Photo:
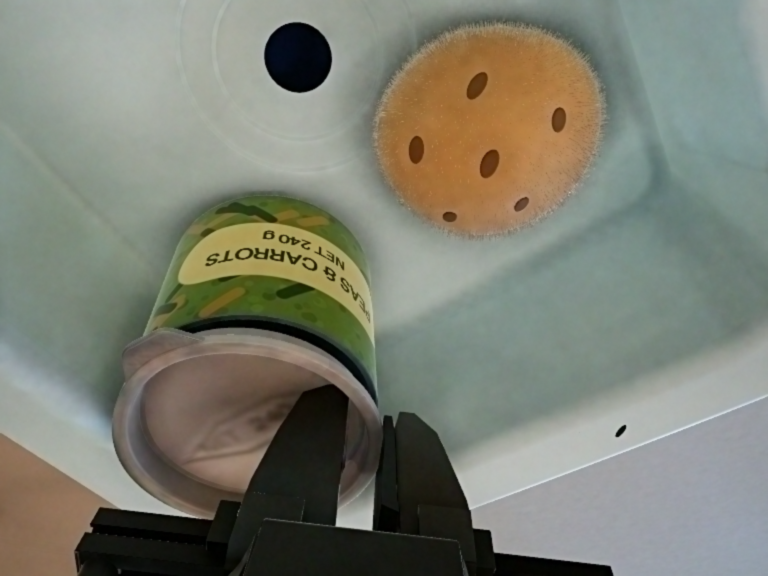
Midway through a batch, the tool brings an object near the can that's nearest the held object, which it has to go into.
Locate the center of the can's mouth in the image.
(254, 409)

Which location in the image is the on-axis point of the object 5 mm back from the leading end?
(252, 432)

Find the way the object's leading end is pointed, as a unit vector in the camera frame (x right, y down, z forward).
[-0.04, -0.58, 0.82]

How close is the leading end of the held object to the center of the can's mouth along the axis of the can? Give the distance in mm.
2.5 mm

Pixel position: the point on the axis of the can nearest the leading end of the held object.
(253, 417)

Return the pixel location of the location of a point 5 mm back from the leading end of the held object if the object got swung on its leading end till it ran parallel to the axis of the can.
(252, 432)

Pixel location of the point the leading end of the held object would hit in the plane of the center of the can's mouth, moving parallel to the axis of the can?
(255, 409)

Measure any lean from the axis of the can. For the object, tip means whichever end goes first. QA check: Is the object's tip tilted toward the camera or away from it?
The tip is tilted 2° away from the camera.

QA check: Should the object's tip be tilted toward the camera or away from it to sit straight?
The tip should be tilted 2° toward the camera.

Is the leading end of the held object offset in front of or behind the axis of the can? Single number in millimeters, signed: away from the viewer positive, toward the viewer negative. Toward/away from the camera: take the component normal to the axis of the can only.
-0.2

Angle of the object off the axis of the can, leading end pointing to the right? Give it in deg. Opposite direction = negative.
1
